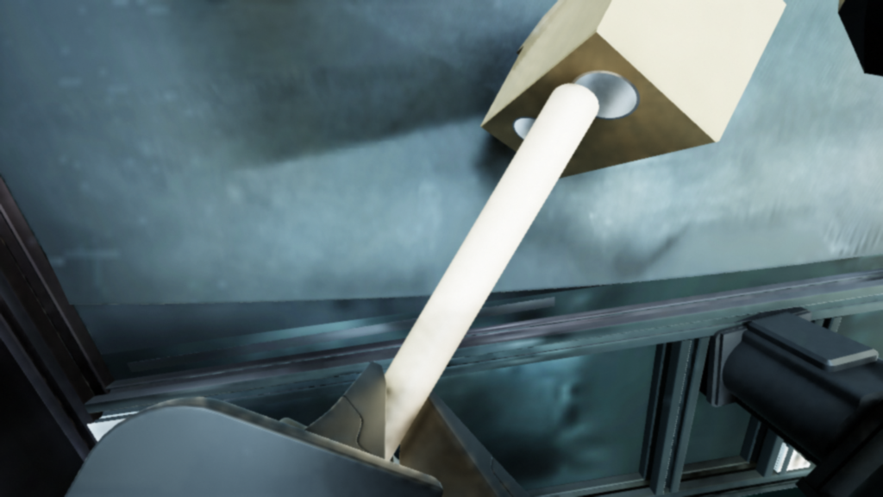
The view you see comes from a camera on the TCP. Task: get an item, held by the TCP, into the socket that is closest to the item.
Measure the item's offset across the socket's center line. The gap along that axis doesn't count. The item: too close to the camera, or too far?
Too far

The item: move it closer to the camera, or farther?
Closer

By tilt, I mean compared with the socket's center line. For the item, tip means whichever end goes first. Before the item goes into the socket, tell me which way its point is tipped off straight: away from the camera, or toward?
Toward

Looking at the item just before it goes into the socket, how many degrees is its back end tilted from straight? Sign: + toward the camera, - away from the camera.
-4°

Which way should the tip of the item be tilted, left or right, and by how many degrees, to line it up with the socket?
Left, 2 degrees

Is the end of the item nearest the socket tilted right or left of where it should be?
right

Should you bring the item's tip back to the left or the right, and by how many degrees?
The left, 2°

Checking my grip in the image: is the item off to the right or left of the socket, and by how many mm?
Left, 6.4 mm

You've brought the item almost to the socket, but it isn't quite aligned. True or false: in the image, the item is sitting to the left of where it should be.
True

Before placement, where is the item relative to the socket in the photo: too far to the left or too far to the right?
It's too far to the left.
